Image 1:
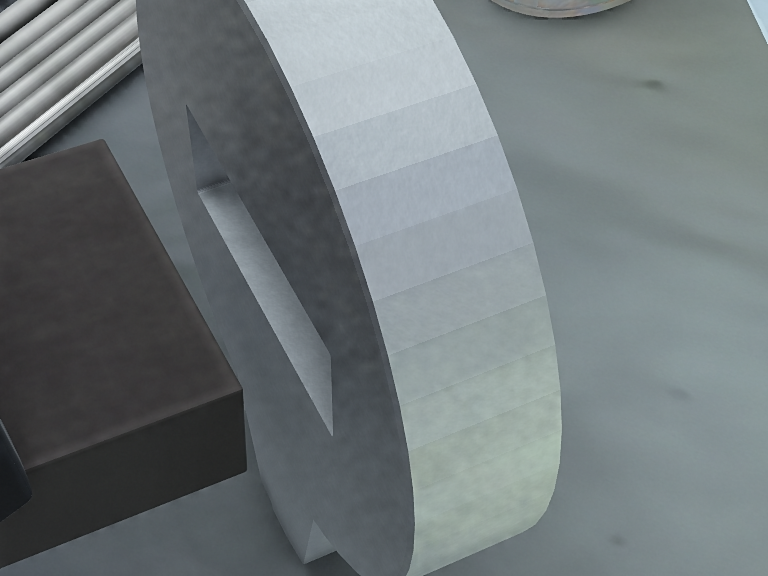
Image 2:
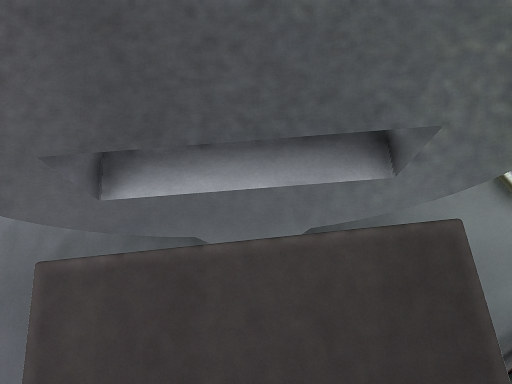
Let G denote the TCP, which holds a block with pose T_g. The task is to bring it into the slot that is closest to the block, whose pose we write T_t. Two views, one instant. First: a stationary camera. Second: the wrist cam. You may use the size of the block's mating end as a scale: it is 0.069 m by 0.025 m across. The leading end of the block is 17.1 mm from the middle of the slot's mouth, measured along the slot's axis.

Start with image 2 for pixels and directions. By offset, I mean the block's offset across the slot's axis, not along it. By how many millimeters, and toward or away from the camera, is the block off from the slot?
0.8 mm away from the camera.

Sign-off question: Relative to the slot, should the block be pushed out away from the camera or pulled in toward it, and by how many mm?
In toward the camera, 0.8 mm

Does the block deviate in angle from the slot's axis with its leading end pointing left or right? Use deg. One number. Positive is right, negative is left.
-1

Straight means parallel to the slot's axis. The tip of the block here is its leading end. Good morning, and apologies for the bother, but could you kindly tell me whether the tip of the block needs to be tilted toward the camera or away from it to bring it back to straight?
Toward

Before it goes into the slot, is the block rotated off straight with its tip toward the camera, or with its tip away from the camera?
It's rotated with its tip away from the camera.

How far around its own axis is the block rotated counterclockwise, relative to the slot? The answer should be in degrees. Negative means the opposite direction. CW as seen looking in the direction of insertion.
1

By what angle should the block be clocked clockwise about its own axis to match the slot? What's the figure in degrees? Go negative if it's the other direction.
1

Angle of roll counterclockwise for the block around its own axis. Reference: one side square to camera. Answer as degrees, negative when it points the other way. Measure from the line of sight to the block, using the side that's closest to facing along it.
2
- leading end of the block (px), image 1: (173, 297)
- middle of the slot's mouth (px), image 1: (256, 264)
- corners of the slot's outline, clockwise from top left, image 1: (185, 102), (330, 355), (333, 438), (197, 191)
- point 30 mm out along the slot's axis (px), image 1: (107, 316)
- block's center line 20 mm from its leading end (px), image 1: (71, 332)
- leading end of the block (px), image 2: (251, 254)
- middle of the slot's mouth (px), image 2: (244, 169)
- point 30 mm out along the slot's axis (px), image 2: (254, 325)
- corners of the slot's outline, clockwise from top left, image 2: (36, 157), (443, 125), (395, 177), (99, 200)
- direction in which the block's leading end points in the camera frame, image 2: [-0.09, -0.93, 0.35]
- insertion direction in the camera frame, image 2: [-0.07, -0.95, 0.31]
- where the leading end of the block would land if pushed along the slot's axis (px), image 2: (245, 170)
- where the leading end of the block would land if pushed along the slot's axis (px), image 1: (257, 268)

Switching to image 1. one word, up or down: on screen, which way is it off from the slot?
down

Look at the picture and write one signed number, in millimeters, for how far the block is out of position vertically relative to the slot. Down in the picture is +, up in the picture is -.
+0.7 mm
